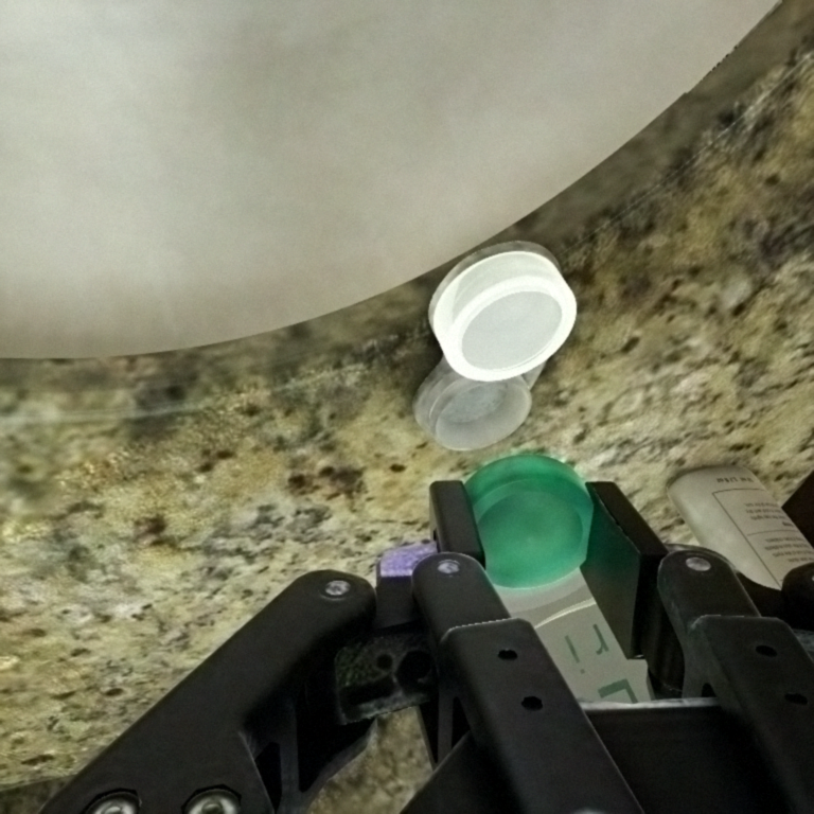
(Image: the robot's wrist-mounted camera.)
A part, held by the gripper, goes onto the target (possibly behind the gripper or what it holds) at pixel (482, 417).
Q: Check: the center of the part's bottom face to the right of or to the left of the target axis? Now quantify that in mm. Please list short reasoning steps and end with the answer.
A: Leading end at (520, 511), target at (482, 417)
Gap along the axis ≈ 29.1 mm
Pushed straight on, it lands at (477, 416)
Its miss has a component of 4.7 px to the left
Scale that way ≈ 4.01 px/mm
Offset = 4.7 / 4.01 = 1.2 mm
Final answer: 1.2 mm left
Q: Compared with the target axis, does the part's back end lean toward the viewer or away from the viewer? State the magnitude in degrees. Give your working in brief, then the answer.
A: If it were straight, the part would be seen about 62° from end-on
It's seen about 38° from end-on
Its back end leans 62 - 38 = 24° toward the viewer, so its leading end points away from the viewer
Final answer: 24 deg toward
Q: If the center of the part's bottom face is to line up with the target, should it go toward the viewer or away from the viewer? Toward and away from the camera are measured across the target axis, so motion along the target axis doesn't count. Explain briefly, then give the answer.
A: Leading end at (520, 511), target at (482, 417)
Gap along the axis ≈ 29.1 mm
Pushed straight on, it lands at (477, 416)
Its miss has a component of 3.3 px toward the viewer
Scale that way ≈ 2.32 px/mm
Offset = 3.3 / 2.32 = 1.4 mm
Final answer: away
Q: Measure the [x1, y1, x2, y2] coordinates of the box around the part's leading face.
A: [453, 453, 588, 564]
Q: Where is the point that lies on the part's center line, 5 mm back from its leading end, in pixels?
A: (524, 524)
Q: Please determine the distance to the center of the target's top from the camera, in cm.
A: 19.0 cm
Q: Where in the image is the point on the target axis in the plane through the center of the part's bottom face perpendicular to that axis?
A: (527, 511)
